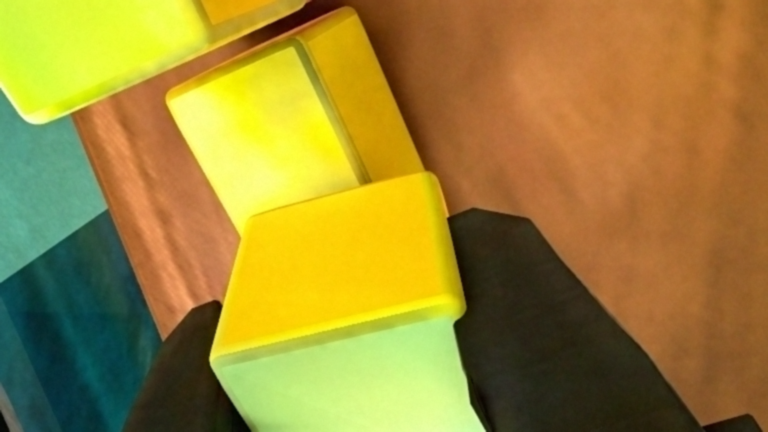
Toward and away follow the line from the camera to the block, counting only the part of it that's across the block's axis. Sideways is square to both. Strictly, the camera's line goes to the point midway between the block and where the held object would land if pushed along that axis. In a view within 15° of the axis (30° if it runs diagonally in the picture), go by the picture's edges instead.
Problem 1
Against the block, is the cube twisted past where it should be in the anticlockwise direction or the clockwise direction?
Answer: clockwise

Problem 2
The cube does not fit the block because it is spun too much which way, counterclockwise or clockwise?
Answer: clockwise

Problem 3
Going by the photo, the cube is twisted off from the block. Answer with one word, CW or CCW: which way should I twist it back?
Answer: CCW

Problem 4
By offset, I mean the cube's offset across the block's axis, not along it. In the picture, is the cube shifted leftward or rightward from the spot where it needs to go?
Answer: It's shifted rightward.

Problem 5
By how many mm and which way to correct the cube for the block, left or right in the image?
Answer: 11.3 mm left

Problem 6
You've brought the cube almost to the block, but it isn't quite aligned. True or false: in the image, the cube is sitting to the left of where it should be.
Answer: False

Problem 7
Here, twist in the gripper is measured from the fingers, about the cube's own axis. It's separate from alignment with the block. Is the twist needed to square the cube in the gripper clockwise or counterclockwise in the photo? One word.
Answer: counterclockwise

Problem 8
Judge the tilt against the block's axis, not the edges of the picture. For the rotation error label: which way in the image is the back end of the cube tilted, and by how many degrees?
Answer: Right, 17°

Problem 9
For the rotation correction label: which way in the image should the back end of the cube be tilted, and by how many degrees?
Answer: Left, 17°

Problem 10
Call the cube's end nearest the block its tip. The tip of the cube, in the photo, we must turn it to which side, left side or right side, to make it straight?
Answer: right
